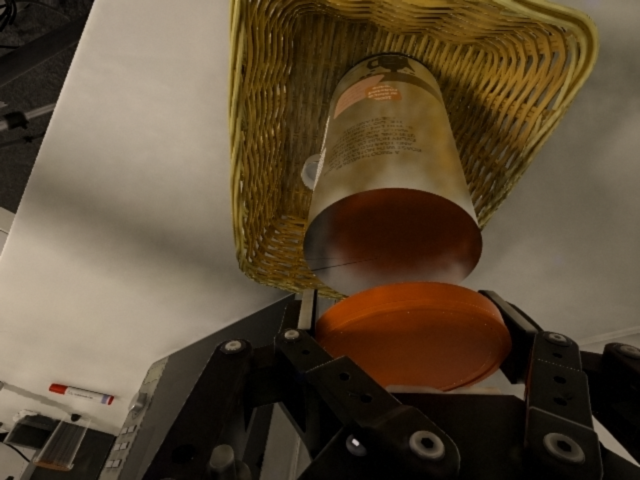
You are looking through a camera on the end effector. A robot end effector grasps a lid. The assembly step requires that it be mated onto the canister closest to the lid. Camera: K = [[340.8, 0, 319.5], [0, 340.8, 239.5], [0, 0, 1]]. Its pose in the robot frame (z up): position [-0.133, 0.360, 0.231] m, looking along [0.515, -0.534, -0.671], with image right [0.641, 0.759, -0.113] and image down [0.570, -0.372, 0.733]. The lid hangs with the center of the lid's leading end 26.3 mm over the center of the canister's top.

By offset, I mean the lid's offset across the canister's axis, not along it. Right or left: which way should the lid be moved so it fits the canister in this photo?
left

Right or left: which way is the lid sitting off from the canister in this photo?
right

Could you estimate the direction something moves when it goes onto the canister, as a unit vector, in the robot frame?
[0.00, 0.00, -1.00]

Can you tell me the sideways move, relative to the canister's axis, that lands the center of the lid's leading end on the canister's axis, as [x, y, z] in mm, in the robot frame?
[-21.9, 7.3, 0.0]

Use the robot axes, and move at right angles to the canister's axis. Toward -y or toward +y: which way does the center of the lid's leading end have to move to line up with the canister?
+y

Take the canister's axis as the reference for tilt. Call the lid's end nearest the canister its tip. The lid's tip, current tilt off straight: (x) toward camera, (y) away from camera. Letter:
y

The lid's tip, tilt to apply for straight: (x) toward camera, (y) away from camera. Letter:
x

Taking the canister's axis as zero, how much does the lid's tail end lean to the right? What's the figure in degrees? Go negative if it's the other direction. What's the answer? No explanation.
7

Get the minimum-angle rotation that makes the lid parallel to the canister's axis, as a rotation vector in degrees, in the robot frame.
[7, -1, 0]

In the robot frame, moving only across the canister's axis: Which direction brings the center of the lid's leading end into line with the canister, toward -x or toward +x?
-x

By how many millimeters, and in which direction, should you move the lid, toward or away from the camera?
23 mm toward the camera
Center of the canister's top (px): (388, 256)
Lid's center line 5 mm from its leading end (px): (405, 351)
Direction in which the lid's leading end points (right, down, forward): [0.00, -0.69, 0.72]
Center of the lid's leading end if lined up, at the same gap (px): (390, 311)
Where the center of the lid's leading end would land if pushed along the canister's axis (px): (400, 287)
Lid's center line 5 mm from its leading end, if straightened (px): (403, 351)
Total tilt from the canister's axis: 7°
